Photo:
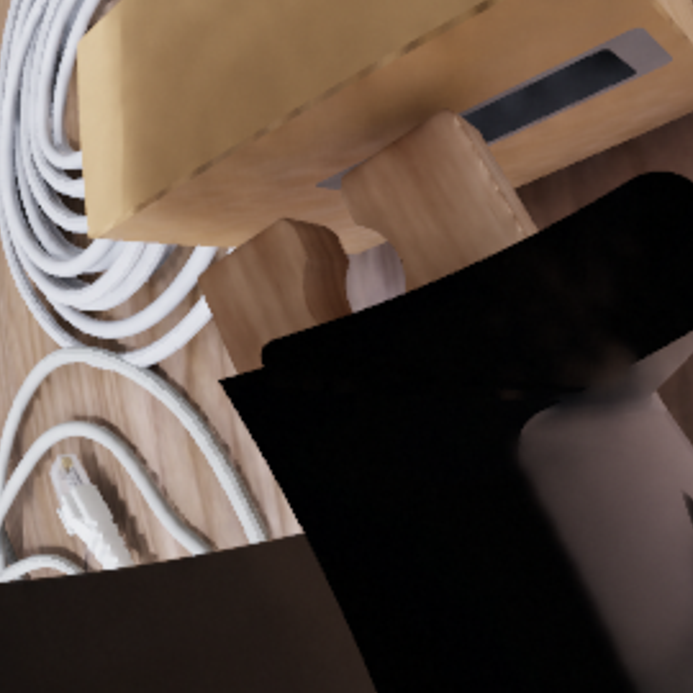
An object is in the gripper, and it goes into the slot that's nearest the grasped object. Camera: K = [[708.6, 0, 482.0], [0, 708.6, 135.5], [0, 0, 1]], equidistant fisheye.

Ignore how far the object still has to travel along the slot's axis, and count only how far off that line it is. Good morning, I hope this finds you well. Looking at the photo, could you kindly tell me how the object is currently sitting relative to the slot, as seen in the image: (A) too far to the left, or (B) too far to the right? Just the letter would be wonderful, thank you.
A
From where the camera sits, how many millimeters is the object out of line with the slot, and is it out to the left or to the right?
21.4 mm, to the left
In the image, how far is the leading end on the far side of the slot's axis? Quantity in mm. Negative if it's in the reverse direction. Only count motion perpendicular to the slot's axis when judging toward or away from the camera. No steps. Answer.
-3.4
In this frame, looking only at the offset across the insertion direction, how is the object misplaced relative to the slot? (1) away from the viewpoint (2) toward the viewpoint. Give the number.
2
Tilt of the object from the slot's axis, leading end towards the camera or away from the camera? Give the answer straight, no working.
away
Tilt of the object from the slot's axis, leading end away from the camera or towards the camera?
away
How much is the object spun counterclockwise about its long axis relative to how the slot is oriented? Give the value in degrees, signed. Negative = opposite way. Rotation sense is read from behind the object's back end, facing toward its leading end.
-13.5
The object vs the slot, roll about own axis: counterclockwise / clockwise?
clockwise
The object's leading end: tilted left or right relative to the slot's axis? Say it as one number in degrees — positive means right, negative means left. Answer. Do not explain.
-13.4
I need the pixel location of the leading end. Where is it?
[331, 201]
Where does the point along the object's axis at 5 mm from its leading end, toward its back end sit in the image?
[349, 237]
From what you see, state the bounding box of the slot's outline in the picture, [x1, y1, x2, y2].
[344, 47, 639, 184]
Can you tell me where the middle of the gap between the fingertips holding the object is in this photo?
[484, 500]
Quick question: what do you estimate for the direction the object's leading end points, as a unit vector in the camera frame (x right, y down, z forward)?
[-0.48, -0.81, 0.32]
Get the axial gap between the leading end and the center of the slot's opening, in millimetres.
5.8 mm
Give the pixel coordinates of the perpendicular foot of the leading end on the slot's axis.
[499, 166]
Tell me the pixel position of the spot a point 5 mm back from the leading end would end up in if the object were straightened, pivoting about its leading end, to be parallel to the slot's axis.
[340, 240]
